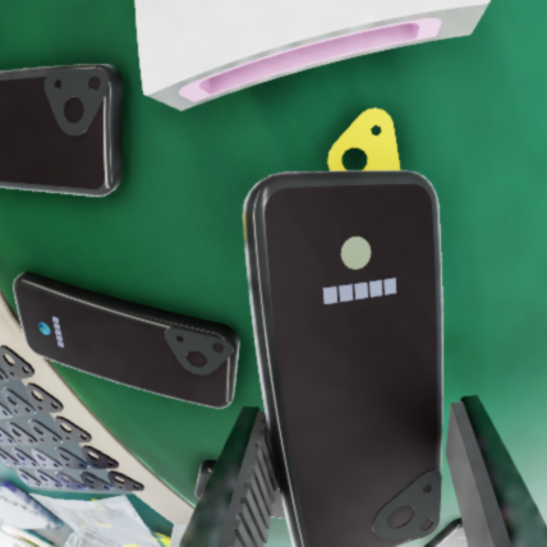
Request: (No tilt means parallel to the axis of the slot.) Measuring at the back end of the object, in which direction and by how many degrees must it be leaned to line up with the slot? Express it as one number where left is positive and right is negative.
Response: -10°

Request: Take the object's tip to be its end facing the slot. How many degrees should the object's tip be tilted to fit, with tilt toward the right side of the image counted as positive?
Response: -10°

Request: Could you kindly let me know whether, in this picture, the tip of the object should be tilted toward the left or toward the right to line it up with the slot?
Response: The tip should be tilted toward the left.

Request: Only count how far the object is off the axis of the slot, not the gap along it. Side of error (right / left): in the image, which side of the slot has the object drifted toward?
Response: Right

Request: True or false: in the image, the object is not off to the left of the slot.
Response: True

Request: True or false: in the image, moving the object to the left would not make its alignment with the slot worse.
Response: True

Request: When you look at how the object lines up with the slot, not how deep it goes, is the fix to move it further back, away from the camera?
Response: No
